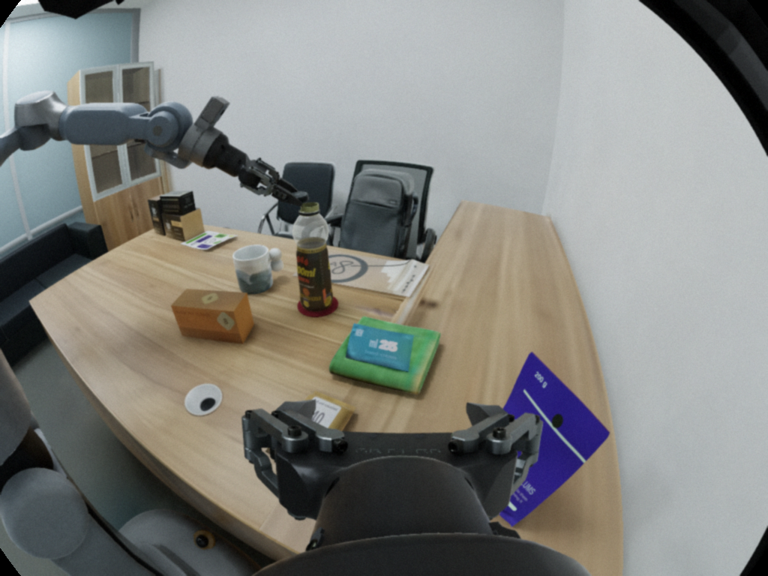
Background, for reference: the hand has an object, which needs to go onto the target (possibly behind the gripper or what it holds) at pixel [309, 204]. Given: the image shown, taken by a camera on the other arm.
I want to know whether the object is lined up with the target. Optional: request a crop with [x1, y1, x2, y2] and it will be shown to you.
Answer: [260, 160, 360, 260]
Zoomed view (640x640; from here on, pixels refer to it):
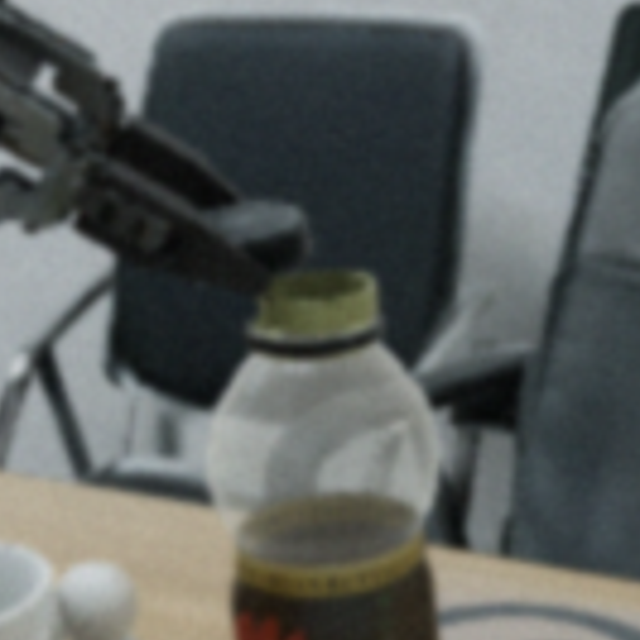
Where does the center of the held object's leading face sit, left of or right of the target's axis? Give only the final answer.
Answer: left
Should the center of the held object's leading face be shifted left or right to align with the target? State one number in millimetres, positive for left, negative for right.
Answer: -21.7
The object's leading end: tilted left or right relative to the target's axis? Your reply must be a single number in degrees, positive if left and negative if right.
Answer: -3
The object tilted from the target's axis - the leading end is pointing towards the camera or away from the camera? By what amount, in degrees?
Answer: 3° away
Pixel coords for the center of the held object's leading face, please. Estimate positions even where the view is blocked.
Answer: [243, 261]
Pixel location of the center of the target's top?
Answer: [317, 286]
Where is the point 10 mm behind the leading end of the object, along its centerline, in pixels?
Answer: [239, 230]
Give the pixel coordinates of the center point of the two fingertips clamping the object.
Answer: [273, 267]
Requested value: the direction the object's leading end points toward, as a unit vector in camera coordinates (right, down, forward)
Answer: [0.01, 0.82, 0.57]
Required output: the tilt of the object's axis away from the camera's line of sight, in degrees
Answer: 72
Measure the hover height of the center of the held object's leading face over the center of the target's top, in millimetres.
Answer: 8.9
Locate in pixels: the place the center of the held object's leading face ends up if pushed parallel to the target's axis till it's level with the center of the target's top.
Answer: [244, 290]
